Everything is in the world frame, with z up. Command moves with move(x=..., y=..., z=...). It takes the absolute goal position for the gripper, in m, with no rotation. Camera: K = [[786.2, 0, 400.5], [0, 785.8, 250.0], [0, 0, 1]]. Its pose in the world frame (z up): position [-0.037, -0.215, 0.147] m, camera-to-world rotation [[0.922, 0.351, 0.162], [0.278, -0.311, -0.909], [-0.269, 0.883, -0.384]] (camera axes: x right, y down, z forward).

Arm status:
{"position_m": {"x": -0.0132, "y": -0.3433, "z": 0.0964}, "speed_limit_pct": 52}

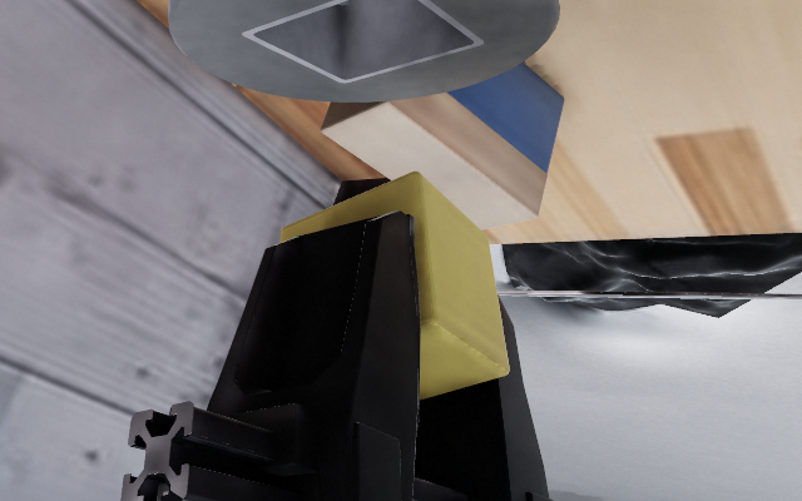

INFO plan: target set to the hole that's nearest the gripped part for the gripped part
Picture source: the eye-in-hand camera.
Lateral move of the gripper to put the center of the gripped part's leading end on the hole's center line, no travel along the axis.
move(x=-0.0153, y=-0.3431, z=0.0973)
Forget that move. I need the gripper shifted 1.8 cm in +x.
move(x=0.0048, y=-0.3433, z=0.0964)
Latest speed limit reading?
52%
